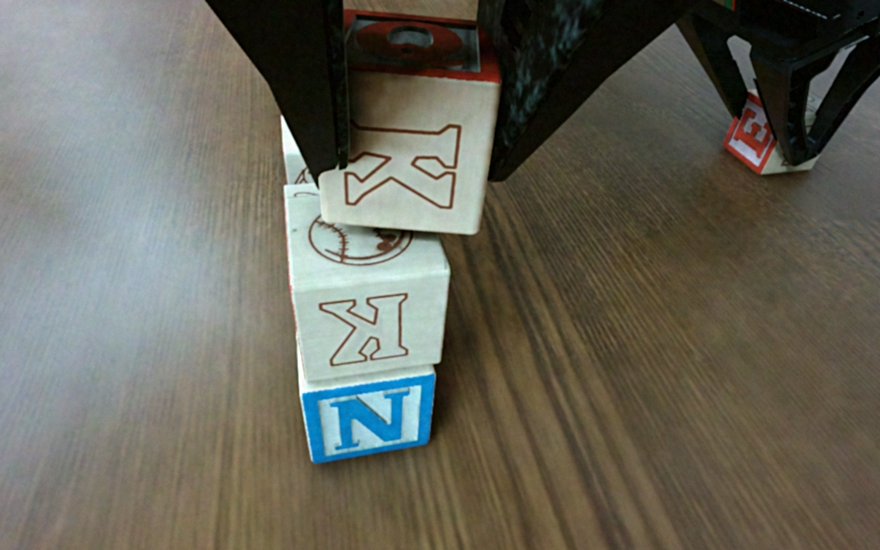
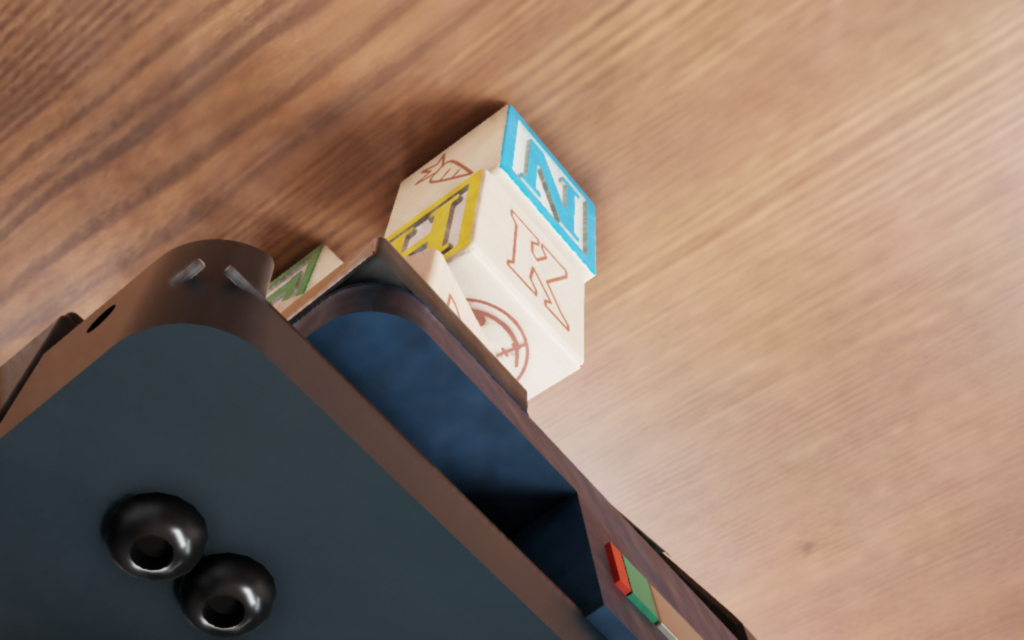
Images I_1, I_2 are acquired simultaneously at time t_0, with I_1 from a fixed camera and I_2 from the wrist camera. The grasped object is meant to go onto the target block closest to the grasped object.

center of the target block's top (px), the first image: (362, 229)
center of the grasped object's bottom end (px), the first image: (406, 187)
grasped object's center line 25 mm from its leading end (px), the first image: (411, 67)
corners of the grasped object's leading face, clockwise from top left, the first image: (345, 146), (476, 157), (479, 237), (320, 224)
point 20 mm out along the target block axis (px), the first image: (359, 140)
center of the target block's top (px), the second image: (462, 351)
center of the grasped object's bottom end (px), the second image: (396, 347)
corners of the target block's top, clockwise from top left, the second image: (337, 335), (470, 242), (586, 367), (454, 448)
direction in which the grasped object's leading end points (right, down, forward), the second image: [0.07, -0.54, 0.84]
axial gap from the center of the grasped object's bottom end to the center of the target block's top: 6 mm
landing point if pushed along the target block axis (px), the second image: (400, 327)
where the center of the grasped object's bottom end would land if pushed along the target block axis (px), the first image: (405, 210)
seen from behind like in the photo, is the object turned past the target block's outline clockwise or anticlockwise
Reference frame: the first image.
clockwise
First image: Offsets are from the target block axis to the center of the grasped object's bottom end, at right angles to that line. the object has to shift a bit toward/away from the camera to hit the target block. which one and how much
toward, 7 mm
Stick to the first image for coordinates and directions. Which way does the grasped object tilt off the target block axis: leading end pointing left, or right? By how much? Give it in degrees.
left, 1°
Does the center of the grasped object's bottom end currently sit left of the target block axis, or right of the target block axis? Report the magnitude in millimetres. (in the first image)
right, 9 mm
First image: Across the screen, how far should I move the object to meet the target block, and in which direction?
9 mm to the left
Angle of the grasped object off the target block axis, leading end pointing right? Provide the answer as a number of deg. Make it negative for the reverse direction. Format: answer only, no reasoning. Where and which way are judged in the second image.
1
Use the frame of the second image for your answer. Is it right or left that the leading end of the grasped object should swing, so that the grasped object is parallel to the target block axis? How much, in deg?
left, 1°
